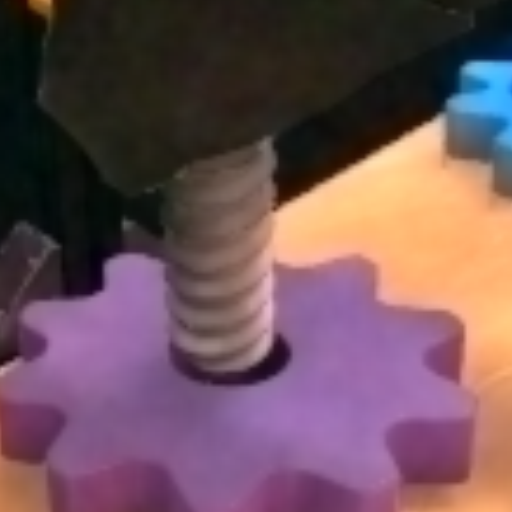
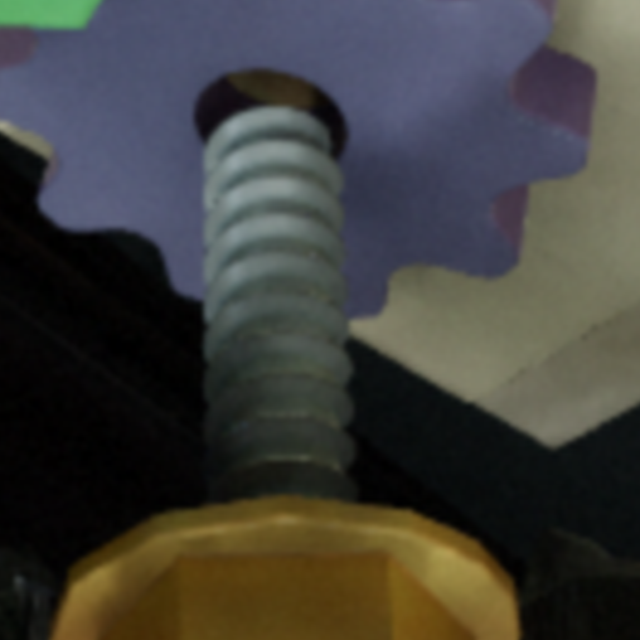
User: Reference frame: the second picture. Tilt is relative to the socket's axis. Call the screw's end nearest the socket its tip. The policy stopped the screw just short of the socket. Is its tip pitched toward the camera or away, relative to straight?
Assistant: Its tip is pitched away from the camera.
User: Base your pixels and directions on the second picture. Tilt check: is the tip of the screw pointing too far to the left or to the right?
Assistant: left
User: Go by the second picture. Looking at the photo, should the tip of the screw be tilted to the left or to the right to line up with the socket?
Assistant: To the right.
